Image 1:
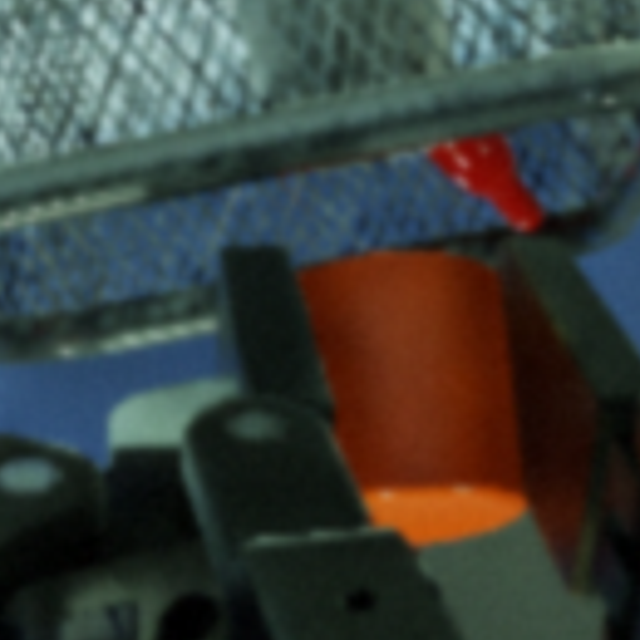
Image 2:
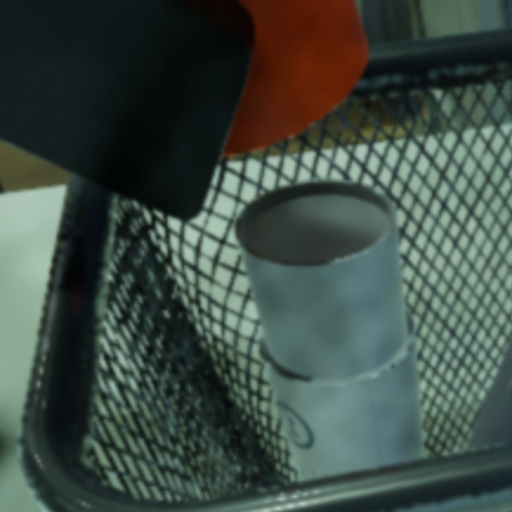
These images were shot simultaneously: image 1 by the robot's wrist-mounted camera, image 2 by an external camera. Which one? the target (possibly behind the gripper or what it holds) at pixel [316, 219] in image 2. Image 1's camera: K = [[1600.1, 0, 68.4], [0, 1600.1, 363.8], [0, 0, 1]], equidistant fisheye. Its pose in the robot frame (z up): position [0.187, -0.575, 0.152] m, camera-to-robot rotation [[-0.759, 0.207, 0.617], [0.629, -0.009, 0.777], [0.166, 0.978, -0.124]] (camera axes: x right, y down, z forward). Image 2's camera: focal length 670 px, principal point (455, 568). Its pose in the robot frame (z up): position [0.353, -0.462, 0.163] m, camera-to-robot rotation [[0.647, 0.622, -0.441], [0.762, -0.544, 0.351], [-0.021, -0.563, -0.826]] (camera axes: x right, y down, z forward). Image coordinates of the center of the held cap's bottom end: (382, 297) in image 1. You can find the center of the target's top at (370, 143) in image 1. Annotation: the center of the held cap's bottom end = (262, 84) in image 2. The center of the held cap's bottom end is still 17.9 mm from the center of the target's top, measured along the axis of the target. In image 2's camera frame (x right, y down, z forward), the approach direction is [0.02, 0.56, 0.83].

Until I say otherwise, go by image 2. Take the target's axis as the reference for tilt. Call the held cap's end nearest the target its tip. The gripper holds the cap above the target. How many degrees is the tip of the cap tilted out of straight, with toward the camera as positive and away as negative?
-5.0°
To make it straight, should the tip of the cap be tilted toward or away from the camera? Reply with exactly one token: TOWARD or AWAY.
TOWARD
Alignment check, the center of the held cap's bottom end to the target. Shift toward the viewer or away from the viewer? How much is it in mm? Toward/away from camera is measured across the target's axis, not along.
away, 2 mm
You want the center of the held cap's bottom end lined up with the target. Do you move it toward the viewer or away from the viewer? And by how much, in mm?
away, 2 mm
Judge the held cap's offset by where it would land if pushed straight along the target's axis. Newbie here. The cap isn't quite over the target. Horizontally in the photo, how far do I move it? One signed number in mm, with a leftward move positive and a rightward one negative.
-3 mm
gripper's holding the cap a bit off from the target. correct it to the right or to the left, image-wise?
to the right
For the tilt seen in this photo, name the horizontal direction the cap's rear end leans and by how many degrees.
Left, 12.6°
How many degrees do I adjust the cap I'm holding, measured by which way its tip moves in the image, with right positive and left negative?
-12.6°
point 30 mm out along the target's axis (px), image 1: (422, 404)
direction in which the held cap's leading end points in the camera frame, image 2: [0.21, 0.43, 0.88]
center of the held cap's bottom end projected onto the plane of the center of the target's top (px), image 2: (295, 229)
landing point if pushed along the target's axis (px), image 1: (350, 141)
